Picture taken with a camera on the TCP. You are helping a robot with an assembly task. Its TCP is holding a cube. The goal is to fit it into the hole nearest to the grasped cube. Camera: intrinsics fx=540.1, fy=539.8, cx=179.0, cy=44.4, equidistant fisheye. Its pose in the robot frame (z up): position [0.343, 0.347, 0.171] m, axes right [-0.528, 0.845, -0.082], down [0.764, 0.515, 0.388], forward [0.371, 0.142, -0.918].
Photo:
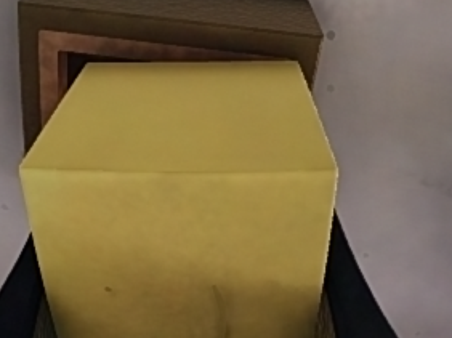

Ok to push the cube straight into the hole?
Not yet. Tilt the cube's rear end 5° away from the camera, pivoting on its leading end. Roll it 7° clockwise, as seen from its rear end. Shift the cube 11.8 mm left and 3.2 mm away from the camera. Then slide it straight in.

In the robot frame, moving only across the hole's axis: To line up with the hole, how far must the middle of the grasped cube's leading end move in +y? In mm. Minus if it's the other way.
-9.5

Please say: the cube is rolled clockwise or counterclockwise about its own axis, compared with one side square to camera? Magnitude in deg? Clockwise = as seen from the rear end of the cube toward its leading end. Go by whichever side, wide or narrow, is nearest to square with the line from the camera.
6° counterclockwise

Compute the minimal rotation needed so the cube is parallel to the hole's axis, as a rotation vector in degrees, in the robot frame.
[-2, 4, 0]

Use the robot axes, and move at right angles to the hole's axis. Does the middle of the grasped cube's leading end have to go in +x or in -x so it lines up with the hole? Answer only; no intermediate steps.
+x

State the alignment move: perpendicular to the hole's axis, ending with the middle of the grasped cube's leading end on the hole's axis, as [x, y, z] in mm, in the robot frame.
[7.8, -9.5, 0.0]
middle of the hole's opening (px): (154, 150)
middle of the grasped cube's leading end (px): (193, 154)
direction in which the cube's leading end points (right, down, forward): [0.07, -0.31, 0.95]
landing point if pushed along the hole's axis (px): (194, 148)
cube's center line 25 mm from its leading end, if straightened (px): (187, 207)
